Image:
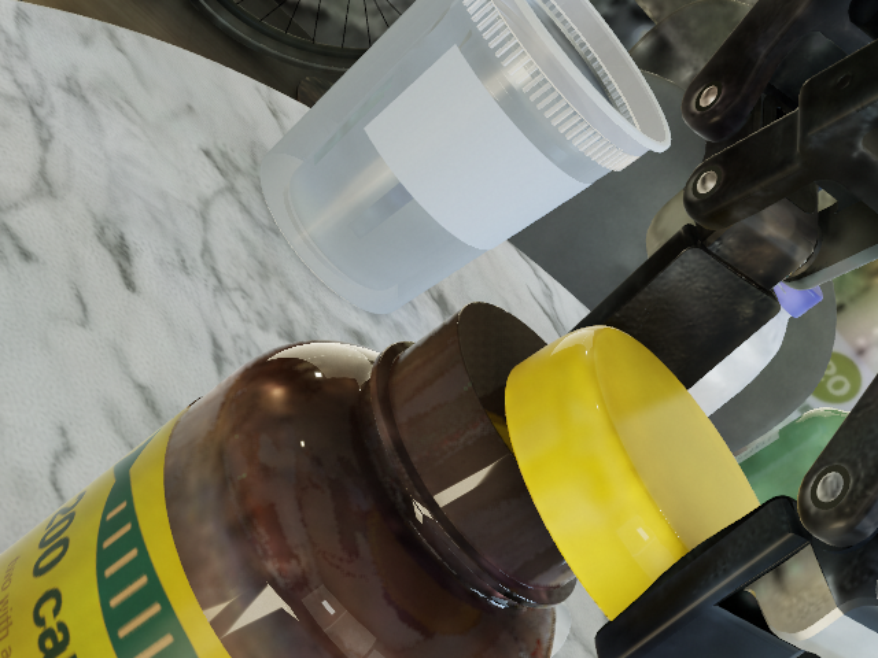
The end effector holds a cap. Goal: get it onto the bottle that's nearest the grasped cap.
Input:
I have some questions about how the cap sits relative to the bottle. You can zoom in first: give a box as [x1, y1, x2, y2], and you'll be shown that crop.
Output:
[358, 138, 878, 658]
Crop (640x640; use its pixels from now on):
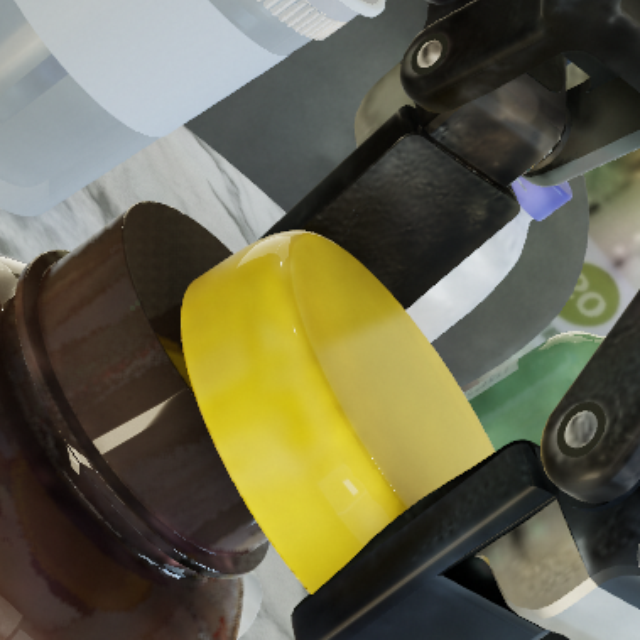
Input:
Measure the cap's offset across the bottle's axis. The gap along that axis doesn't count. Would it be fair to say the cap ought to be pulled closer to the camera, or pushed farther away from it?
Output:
pushed
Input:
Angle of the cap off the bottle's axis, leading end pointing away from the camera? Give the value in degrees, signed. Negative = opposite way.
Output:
-1
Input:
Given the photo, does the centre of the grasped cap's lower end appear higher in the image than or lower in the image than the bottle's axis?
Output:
lower
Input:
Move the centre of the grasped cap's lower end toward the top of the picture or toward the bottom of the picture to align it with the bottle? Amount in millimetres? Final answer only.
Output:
18.8 mm up
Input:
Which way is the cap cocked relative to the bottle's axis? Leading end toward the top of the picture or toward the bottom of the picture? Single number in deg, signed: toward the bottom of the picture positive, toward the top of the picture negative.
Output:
-2
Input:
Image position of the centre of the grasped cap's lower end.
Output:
[316, 465]
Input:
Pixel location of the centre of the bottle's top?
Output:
[239, 344]
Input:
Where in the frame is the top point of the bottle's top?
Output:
[140, 199]
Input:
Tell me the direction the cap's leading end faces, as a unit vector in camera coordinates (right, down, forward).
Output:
[-0.77, 0.53, 0.36]
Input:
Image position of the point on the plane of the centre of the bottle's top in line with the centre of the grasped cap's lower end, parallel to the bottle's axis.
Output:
[279, 489]
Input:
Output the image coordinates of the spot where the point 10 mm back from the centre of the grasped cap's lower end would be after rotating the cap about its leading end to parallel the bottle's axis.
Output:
[378, 424]
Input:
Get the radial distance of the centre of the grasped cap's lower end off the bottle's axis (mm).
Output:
26.1
